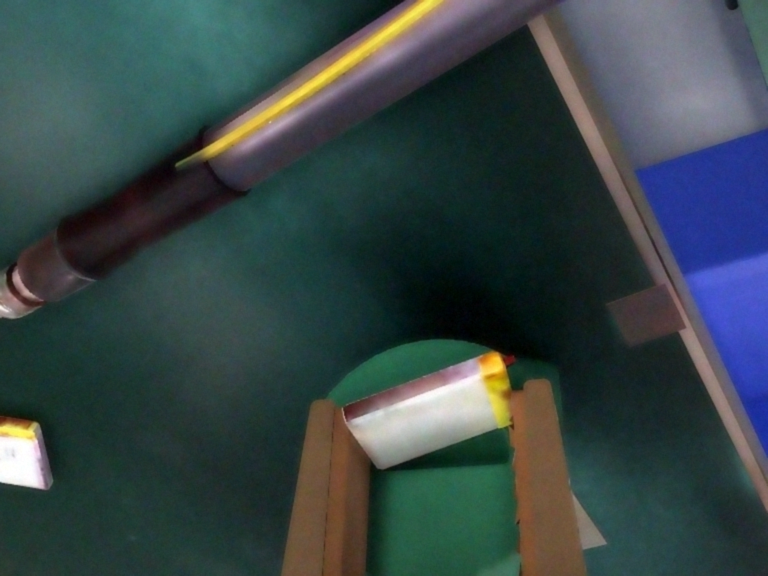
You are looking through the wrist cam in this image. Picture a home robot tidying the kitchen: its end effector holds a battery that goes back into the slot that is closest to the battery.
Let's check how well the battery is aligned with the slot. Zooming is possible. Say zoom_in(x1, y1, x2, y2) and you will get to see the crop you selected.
zoom_in(280, 216, 640, 576)
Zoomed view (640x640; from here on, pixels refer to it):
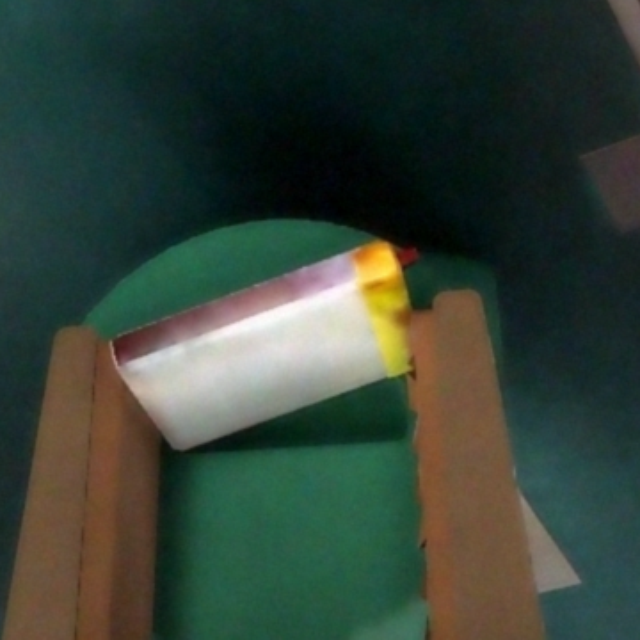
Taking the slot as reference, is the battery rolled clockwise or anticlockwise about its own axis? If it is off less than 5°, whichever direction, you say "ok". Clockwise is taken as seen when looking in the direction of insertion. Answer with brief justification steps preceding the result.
Across its leading end, its midline runs from (172, 441) to (421, 351)
Matched to the slot, that would run from (168, 408) to (429, 385)
So it's rolled about 16° anticlockwise
Answer: anticlockwise
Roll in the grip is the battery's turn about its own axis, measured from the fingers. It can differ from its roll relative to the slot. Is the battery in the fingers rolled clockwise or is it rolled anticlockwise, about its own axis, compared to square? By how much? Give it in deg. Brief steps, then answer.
Across its leading end, its midline runs from (172, 441) to (421, 351)
Square in the fingers, that would run from (168, 406) to (429, 387)
So it's rolled about 17° anticlockwise
Answer: anticlockwise, 17°
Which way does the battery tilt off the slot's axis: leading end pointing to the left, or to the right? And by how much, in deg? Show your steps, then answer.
Leading end at (296, 397)
20 mm back along its center line: (252, 300)
If it were straight, that would be at (255, 300)
The difference has a component of 3.3 px to the left
At about 10.91 px/mm, that's 3.3 / 10.91 = 0.3 mm
Its tail end leans asin(0.3 / 20) = 1° that way, so its leading end points to the right
Answer: right, 1°
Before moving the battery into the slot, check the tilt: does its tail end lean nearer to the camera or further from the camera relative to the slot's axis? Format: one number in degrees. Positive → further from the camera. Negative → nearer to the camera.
1
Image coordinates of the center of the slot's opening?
(259, 415)
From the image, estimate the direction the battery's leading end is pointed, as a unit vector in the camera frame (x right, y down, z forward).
[0.26, 0.59, 0.76]
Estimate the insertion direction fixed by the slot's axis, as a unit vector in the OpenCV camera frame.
[0.25, 0.59, 0.77]
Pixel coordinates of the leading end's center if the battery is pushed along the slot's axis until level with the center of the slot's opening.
(297, 399)
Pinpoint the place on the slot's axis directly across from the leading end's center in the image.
(258, 413)
